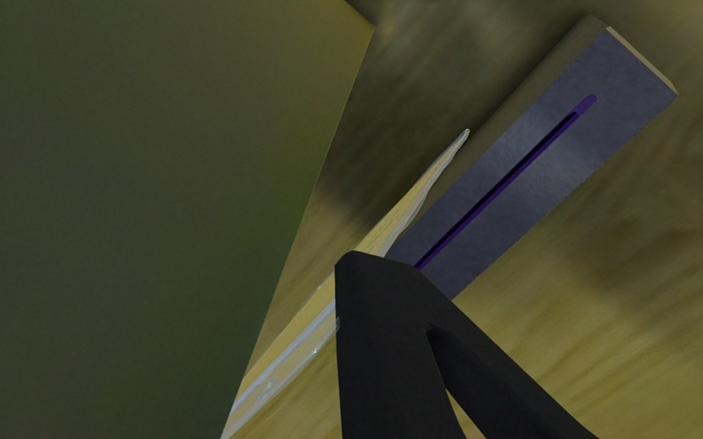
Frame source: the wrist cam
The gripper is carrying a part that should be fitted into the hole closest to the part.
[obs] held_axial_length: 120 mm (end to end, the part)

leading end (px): (387,215)
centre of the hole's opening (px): (478,207)
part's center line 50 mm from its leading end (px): (332,286)
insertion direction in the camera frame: [0.38, -0.27, 0.89]
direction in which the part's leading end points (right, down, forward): [0.31, -0.34, 0.89]
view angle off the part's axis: 25°
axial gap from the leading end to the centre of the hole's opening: 5 mm
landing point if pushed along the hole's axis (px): (391,211)
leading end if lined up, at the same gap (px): (475,211)

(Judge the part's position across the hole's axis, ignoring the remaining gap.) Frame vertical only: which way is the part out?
Toward the bottom

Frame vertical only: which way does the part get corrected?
Toward the top

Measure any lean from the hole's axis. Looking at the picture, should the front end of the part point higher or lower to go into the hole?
lower

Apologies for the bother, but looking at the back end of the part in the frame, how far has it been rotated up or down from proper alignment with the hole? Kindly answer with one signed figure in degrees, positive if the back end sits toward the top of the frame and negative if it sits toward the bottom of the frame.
-4°

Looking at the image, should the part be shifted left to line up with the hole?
No

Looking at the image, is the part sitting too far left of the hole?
Yes
